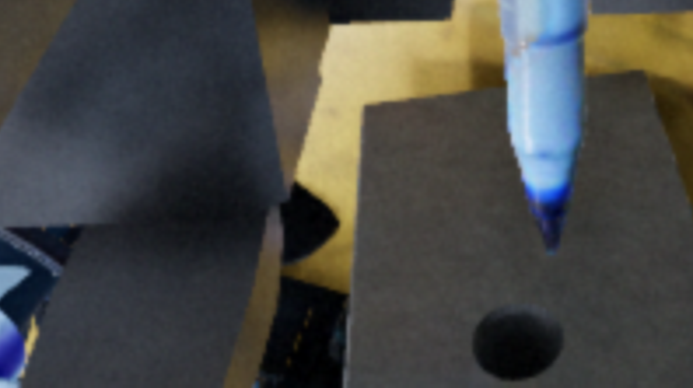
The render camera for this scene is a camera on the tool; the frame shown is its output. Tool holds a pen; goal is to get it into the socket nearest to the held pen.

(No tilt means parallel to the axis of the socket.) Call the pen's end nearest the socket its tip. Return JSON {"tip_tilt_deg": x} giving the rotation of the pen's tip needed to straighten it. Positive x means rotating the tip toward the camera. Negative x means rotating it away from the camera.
{"tip_tilt_deg": -11}

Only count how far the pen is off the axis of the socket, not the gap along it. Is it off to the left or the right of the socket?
right

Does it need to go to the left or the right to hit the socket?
left
